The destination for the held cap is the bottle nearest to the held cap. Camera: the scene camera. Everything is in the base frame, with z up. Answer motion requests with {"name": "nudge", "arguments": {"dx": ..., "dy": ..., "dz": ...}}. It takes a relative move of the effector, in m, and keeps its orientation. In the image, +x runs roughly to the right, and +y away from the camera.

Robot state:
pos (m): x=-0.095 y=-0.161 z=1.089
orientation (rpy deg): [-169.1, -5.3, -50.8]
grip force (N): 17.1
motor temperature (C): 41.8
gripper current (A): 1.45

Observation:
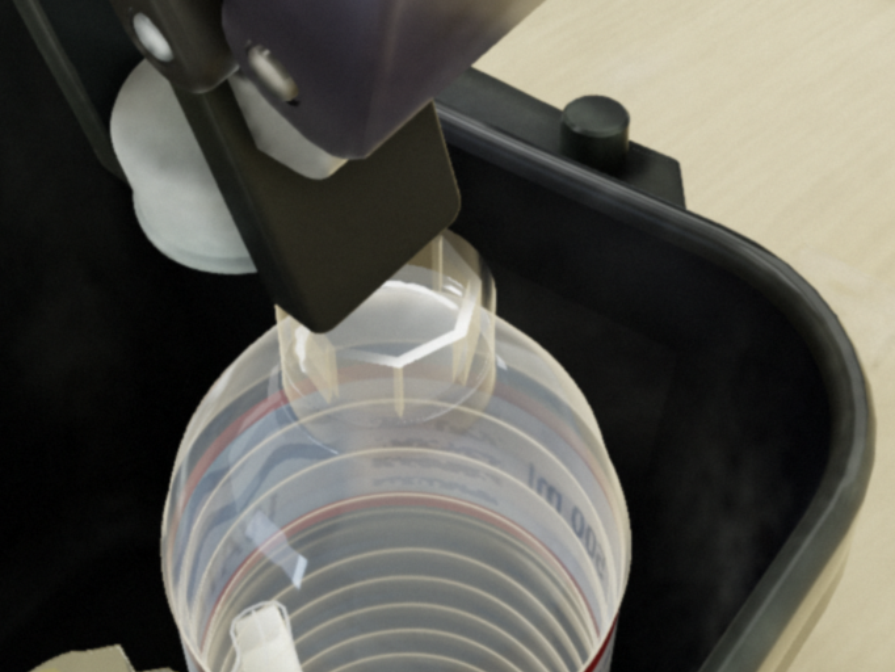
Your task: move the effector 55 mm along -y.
{"name": "nudge", "arguments": {"dx": 0.000, "dy": -0.055, "dz": 0.000}}
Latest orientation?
[-169.1, -5.3, -50.8]
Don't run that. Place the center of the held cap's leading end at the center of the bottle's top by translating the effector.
{"name": "nudge", "arguments": {"dx": 0.012, "dy": -0.004, "dz": -0.016}}
